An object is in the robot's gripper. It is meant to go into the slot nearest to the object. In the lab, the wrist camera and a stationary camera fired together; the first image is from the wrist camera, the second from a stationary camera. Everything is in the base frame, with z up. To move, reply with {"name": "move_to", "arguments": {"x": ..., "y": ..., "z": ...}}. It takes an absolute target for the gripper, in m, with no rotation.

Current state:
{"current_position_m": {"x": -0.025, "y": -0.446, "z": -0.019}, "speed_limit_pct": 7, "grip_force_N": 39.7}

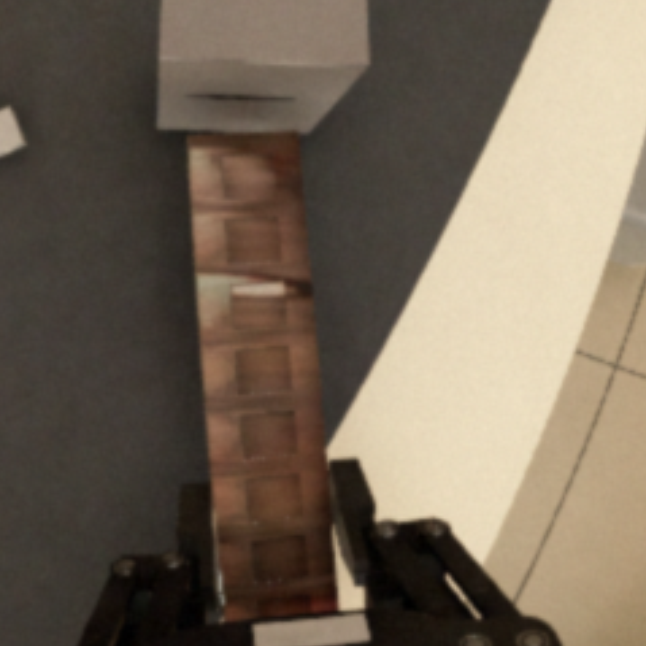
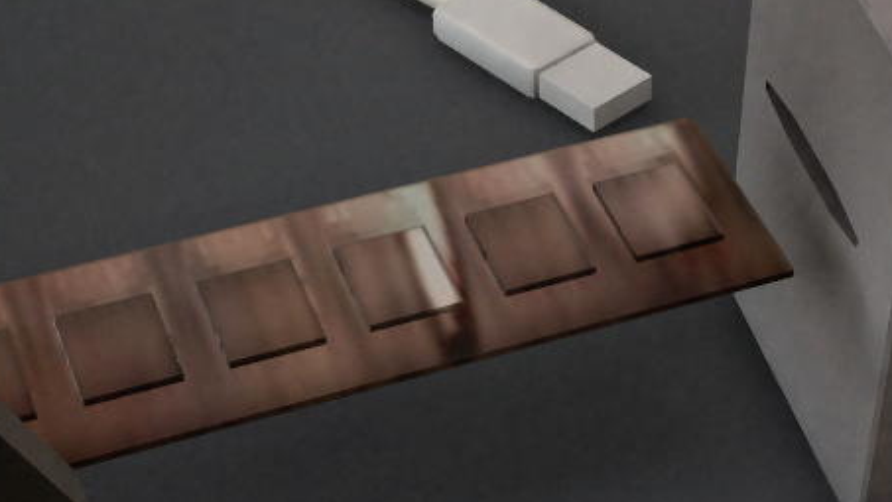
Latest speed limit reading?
7%
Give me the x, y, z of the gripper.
{"x": -0.025, "y": -0.446, "z": -0.019}
